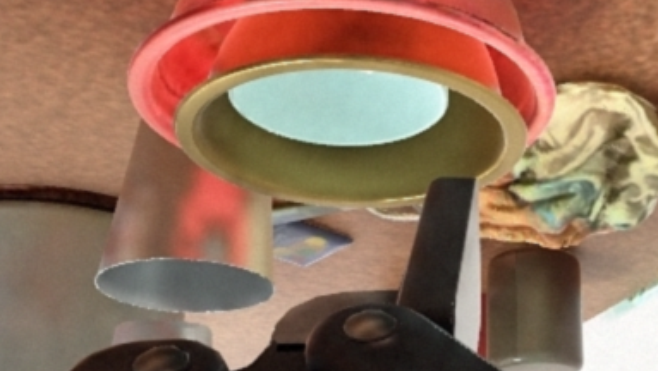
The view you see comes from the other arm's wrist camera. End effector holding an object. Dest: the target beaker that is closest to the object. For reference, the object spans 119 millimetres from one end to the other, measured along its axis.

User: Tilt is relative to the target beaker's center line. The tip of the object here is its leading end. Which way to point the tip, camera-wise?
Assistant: Away from the camera.
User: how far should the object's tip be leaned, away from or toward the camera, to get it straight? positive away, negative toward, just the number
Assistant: +9°
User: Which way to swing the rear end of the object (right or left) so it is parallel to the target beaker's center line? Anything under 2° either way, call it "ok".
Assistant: ok
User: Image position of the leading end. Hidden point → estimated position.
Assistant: (165, 324)
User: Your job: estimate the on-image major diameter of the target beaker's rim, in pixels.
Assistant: 177 px
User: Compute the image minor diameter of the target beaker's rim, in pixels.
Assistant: 52 px
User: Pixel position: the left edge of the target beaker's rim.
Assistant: (96, 281)
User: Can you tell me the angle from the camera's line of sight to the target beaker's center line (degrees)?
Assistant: 72°
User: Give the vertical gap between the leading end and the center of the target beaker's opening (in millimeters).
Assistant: 25.6 mm
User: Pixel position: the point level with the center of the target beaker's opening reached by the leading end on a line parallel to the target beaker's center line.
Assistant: (170, 286)
